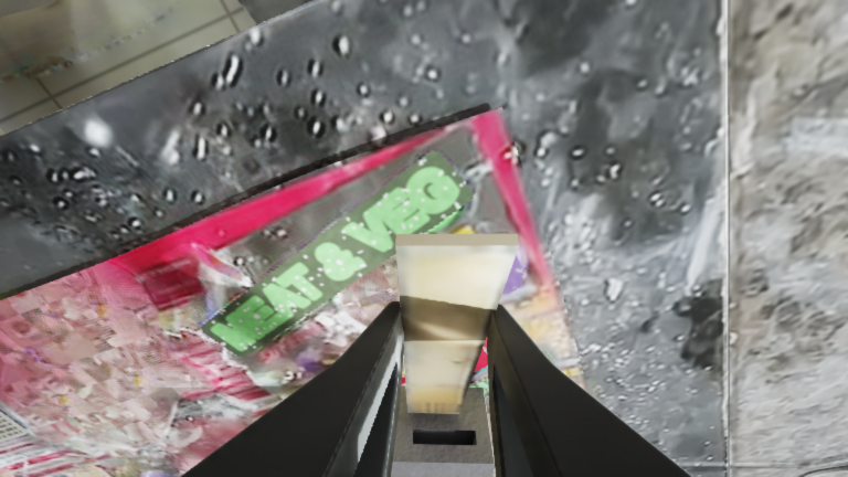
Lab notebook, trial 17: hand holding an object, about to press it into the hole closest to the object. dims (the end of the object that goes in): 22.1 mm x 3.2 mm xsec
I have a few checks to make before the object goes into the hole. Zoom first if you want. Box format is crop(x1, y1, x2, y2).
crop(290, 147, 620, 477)
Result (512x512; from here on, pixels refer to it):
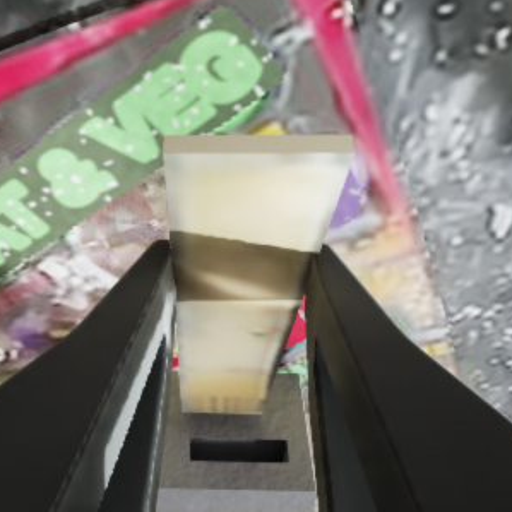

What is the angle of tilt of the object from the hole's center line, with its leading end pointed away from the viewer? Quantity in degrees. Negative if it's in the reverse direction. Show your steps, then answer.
If it were straight, the object would be seen about 38° from end-on
It's seen about 13° from end-on
Its tail end leans 38 - 13 = 25° toward the viewer, so its leading end points away from the viewer
Final answer: +25

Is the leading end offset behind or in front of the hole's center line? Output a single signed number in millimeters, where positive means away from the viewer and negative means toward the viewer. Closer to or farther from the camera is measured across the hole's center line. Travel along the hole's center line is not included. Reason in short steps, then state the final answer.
Leading end at (221, 408), hole at (239, 450)
Gap along the axis ≈ 1.7 mm
Pushed straight in, it lands at (221, 412)
Its miss has a component of 35.8 px away from the viewer
Scale that way ≈ 3.27 px/mm
Offset = 35.8 / 3.27 = 10.9 mm
Final answer: +10.9

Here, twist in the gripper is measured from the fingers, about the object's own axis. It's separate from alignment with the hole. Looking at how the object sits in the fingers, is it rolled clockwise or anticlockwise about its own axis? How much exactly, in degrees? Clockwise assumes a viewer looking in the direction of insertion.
1° anticlockwise

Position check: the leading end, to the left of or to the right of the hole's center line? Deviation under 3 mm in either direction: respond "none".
Left

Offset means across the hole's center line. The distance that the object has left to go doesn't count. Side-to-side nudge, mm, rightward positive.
5.6 mm

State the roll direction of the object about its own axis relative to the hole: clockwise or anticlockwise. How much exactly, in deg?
1° clockwise
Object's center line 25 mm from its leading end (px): (224, 383)
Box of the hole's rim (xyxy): [189, 437, 289, 463]
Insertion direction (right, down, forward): [-0.04, 0.85, 0.52]
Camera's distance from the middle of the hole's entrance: 19.8 cm
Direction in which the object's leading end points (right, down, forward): [-0.01, 0.56, 0.83]
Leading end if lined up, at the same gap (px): (239, 446)
